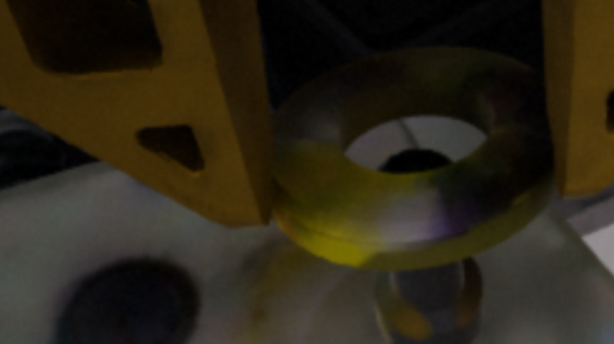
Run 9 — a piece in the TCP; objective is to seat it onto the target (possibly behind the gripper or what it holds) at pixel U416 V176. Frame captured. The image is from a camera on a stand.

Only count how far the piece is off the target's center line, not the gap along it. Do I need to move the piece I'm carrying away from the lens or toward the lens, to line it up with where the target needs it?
I need to move it away from the lens.
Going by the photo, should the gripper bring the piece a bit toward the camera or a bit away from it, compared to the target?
A bit away from the camera, 5.4 mm.
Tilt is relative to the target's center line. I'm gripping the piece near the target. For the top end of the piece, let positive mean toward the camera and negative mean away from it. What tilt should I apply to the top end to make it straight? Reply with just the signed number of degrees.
11
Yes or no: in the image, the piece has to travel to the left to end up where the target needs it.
Yes
